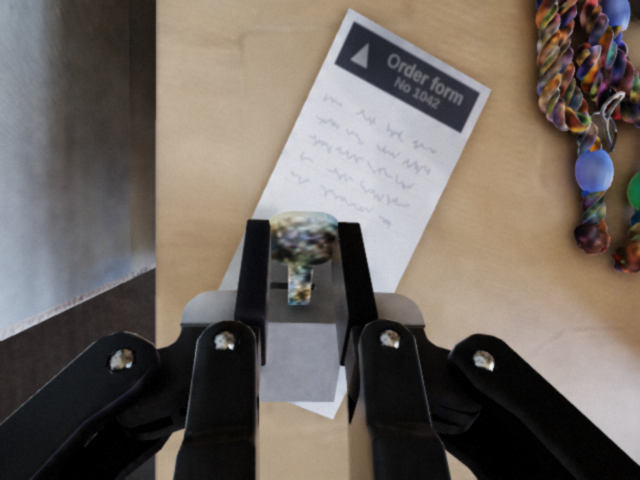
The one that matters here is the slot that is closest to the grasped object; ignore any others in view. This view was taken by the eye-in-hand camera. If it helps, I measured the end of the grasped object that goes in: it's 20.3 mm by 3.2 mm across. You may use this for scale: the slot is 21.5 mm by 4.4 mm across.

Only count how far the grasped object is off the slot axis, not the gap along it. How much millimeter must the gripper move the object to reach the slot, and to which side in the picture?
3.8 mm to the left
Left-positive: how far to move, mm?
3.8 mm
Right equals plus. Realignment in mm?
-3.8 mm
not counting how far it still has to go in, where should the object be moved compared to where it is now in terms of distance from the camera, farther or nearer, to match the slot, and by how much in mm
farther, 11.3 mm
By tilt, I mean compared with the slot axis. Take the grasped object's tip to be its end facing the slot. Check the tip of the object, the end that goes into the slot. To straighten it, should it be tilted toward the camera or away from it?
Toward the camera
